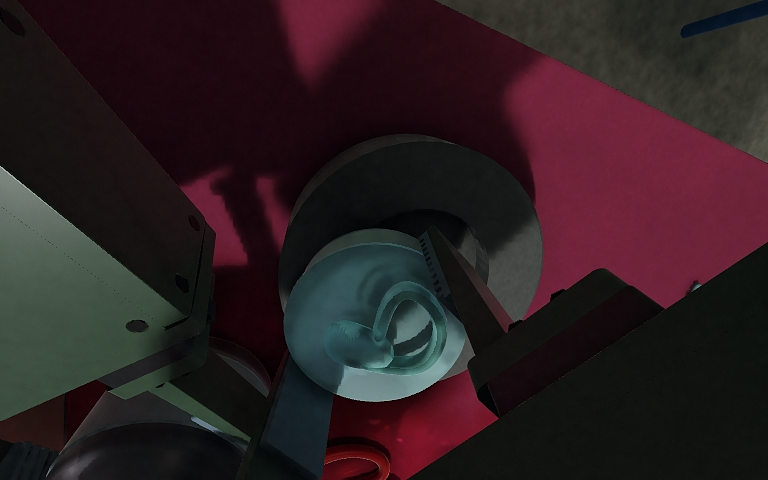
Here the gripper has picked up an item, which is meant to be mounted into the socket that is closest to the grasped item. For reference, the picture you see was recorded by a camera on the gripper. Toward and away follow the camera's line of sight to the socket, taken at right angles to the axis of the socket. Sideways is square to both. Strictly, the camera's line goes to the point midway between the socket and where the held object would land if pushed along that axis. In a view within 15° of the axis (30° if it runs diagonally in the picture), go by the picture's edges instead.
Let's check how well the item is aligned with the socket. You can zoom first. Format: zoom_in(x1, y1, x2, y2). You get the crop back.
zoom_in(130, 90, 520, 480)
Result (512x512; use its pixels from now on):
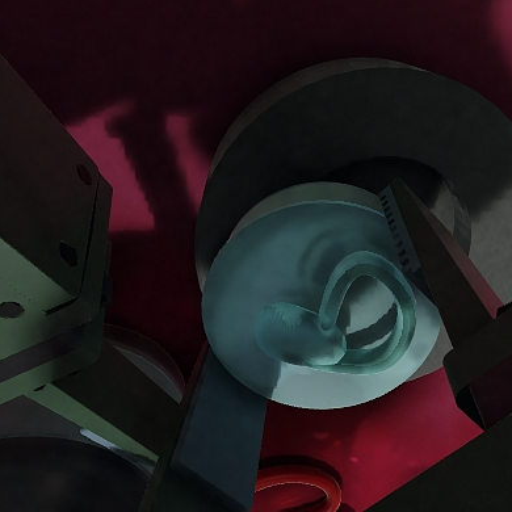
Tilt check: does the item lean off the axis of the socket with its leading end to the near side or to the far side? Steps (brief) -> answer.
Leading end at [323, 275]
30 mm back along its center line: [323, 332]
If it were straight, that would be at [339, 332]
The difference has a component of 5.5 px to the near side
At about 3.12 px/mm, that's 5.5 / 3.12 = 1.8 mm
Its rear end leans asin(1.8 / 30) = 3° that way, so its leading end points to the far side
Answer: Far side
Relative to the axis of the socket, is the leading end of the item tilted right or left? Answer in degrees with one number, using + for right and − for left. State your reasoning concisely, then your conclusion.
Leading end at [323, 275]
30 mm back along its center line: [323, 332]
If it were straight, that would be at [339, 332]
The difference has a component of 14.5 px left
At about 3.82 px/mm, that's 14.5 / 3.82 = 3.8 mm
Its rear end leans asin(3.8 / 30) = 7° that way, so its leading end points right
Answer: 7
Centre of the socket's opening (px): [378, 250]
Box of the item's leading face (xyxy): [223, 180, 422, 356]
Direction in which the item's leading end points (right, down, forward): [-0.02, -0.35, 0.94]
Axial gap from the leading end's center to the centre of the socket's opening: 6.9 mm
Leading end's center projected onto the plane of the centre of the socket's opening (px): [320, 264]
